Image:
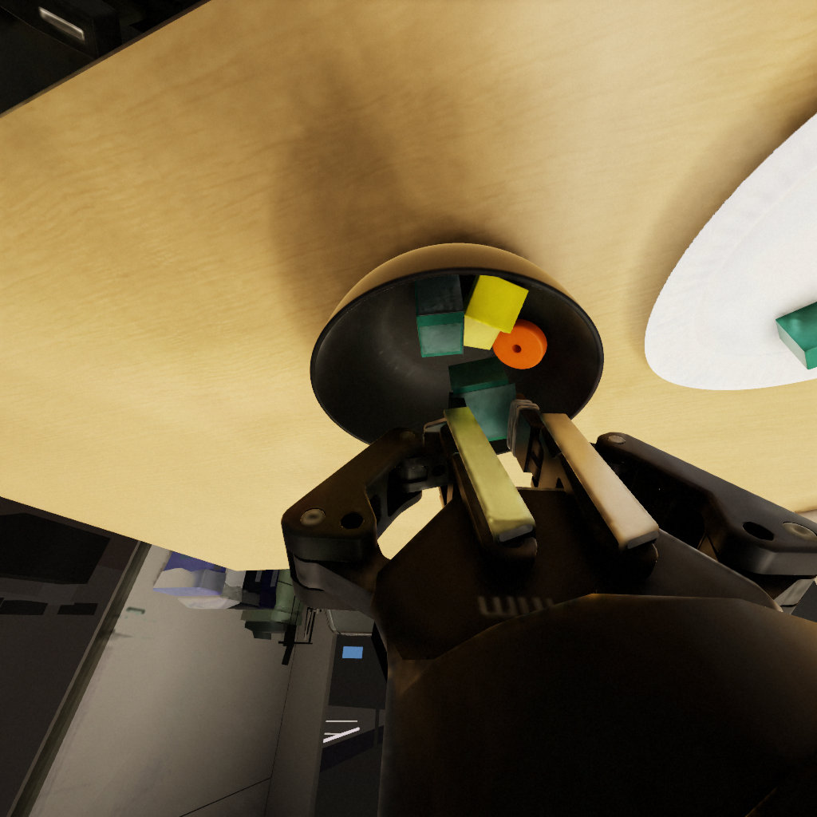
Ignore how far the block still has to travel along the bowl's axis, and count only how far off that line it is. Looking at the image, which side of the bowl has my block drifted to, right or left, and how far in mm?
Right, 15.3 mm
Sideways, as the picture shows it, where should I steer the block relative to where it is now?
Further left
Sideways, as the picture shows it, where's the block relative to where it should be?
Too far right
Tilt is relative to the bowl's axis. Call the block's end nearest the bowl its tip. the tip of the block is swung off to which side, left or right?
left
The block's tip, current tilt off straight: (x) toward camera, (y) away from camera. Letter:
y
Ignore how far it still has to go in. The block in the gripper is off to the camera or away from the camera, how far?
To the camera, 18.1 mm.
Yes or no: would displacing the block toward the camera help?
No
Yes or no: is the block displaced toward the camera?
Yes
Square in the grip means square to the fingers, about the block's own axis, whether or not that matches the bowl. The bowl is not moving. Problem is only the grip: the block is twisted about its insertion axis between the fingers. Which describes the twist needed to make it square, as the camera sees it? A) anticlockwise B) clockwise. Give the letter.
B
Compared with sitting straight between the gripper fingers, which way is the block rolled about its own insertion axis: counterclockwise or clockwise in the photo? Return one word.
counterclockwise
